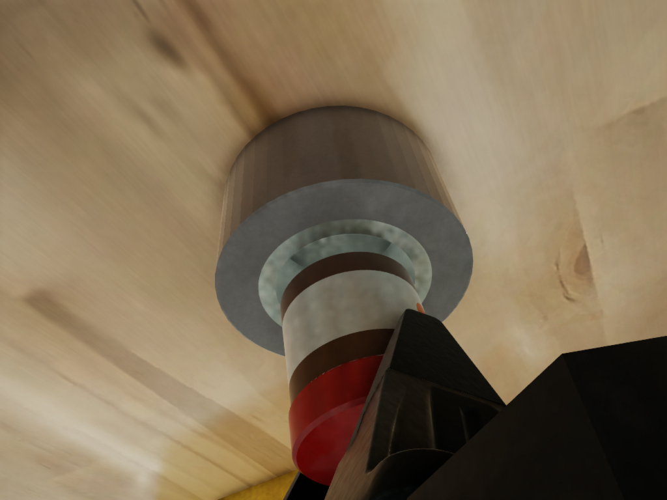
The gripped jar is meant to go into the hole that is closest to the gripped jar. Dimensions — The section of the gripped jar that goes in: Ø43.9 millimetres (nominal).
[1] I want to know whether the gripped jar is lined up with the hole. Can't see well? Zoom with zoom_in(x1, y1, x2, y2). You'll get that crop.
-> zoom_in(260, 160, 500, 400)
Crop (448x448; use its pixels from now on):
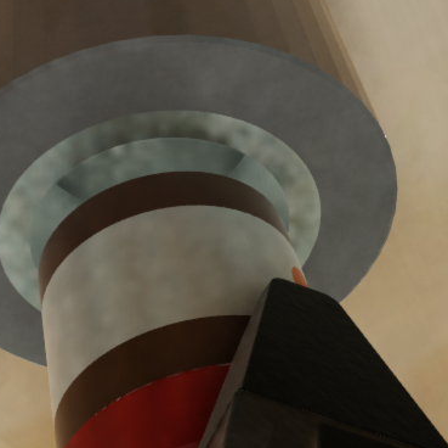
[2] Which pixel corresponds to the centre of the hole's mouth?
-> [160, 237]
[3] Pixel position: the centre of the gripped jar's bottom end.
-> [162, 258]
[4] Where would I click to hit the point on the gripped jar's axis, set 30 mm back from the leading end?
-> [197, 400]
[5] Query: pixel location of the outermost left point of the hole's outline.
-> [31, 257]
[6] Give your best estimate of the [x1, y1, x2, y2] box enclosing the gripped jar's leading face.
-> [40, 165, 281, 337]
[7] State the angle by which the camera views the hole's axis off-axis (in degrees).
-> 46.6 deg
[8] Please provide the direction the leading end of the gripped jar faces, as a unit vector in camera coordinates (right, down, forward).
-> [-0.16, -0.65, 0.74]
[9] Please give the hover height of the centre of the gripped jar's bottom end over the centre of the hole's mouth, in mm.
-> 5.5 mm
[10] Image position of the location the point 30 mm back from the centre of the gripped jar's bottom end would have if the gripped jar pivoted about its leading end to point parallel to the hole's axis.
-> [184, 403]
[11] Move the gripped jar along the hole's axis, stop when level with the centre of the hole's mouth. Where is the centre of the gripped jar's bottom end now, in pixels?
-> [159, 236]
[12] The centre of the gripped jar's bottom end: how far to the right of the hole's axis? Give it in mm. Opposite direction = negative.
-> -0.2
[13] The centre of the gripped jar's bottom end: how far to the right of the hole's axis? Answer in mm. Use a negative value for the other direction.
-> -0.2
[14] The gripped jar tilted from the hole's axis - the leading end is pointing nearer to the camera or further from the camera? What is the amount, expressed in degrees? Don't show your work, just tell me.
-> further, 0.4 deg
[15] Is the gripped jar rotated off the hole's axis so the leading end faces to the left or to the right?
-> left
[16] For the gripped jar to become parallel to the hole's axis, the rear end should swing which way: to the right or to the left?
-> left
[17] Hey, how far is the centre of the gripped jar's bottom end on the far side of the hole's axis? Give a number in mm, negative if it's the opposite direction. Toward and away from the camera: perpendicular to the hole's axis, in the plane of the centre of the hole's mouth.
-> -0.4
